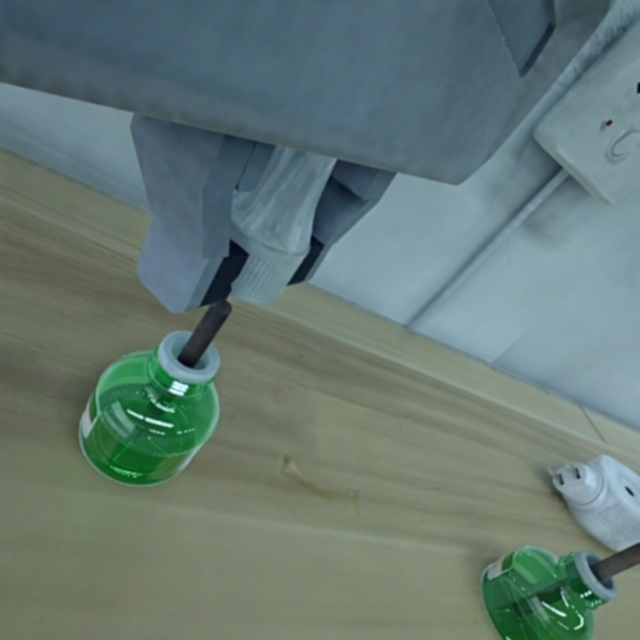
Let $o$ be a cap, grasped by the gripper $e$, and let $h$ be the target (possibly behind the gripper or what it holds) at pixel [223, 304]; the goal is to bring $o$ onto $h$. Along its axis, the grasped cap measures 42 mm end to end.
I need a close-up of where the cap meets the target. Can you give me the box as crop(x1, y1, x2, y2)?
crop(120, 150, 350, 380)
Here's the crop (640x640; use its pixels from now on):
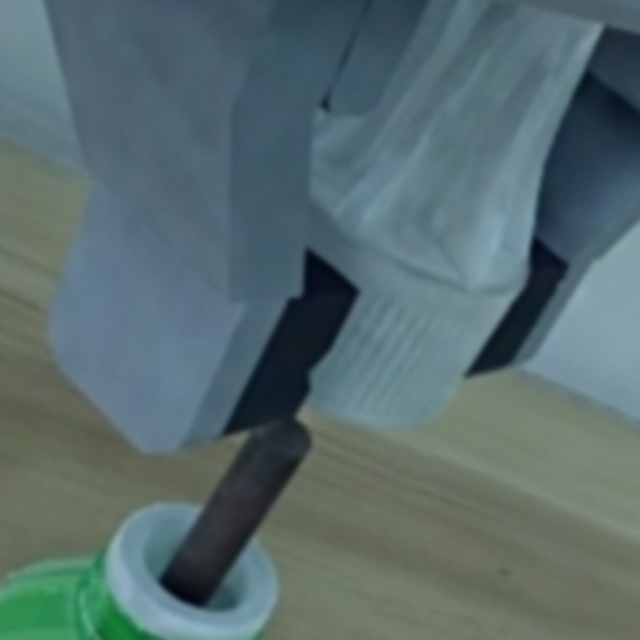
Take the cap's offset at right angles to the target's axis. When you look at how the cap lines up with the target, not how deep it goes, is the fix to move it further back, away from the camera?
Yes
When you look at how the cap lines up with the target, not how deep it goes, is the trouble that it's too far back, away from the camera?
No
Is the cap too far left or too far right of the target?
left
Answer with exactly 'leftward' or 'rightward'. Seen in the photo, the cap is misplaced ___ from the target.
leftward
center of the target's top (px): (286, 430)
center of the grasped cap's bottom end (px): (324, 331)
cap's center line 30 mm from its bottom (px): (475, 84)
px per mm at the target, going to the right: 8.9
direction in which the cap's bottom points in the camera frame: [-0.55, 0.68, 0.49]
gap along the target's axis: 18.0 mm
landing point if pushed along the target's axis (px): (248, 452)
